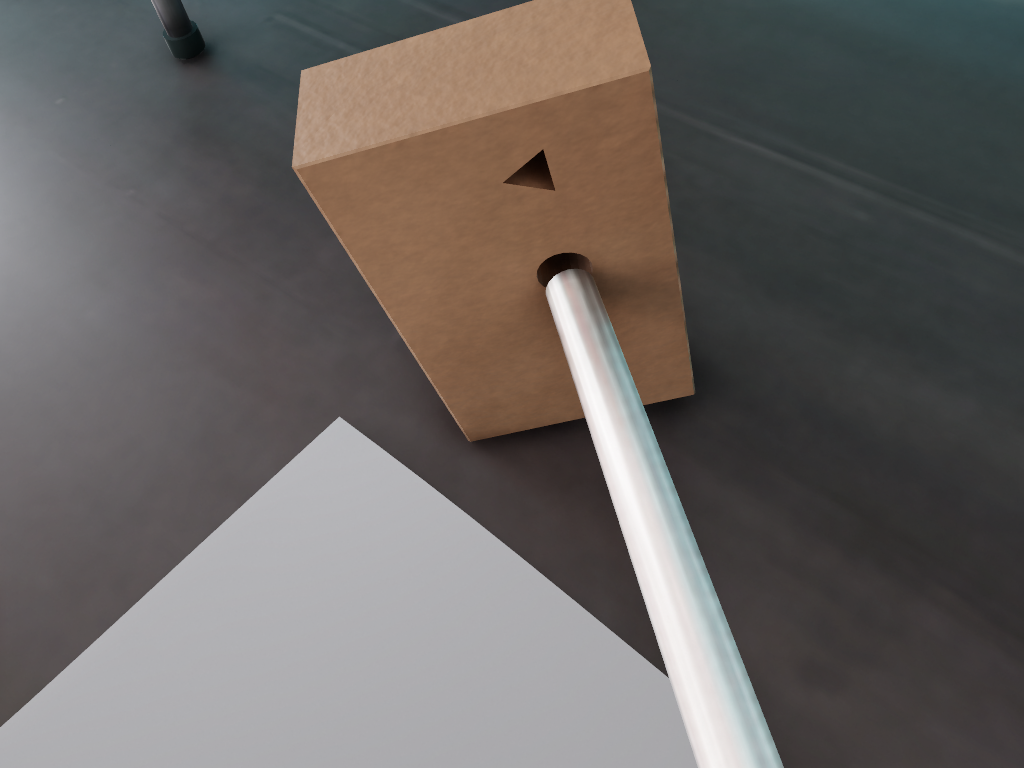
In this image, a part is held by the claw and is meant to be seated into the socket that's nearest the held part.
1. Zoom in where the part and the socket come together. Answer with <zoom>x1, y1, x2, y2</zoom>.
<zoom>440, 220, 650, 430</zoom>
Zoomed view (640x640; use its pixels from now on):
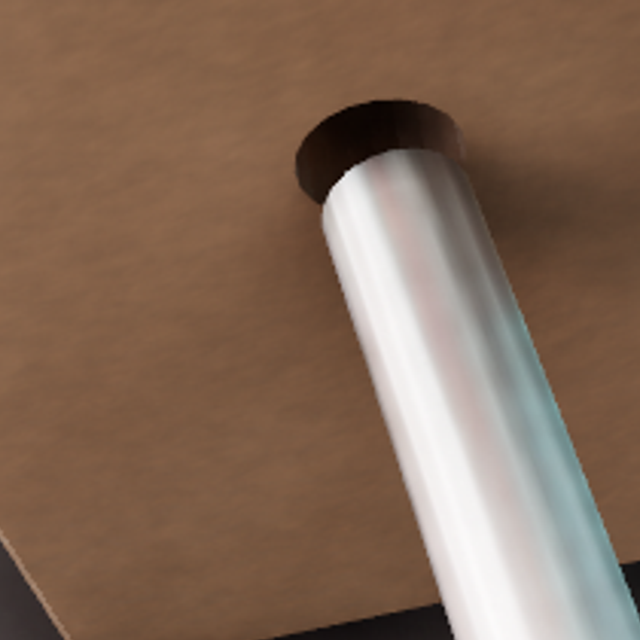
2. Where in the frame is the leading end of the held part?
(396, 207)
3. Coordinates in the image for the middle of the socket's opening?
(380, 159)
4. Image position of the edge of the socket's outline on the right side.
(466, 144)
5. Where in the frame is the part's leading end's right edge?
(471, 188)
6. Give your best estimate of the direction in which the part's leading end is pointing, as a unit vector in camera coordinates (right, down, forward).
[-0.18, -0.73, 0.66]
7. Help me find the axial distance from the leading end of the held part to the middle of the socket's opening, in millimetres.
1.4
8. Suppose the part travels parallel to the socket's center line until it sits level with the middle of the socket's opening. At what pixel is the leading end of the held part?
(394, 193)
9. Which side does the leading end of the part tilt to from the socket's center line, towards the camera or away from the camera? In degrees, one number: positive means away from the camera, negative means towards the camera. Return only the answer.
+7
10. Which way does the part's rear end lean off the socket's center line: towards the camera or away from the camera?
towards
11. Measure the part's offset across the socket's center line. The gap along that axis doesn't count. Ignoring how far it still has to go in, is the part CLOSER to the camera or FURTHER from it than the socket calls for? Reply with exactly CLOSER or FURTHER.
FURTHER
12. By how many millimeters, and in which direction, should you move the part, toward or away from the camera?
4.1 mm toward the camera
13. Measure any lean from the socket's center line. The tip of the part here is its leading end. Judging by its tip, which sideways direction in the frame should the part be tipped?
Right
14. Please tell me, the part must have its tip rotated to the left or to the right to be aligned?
To the right.
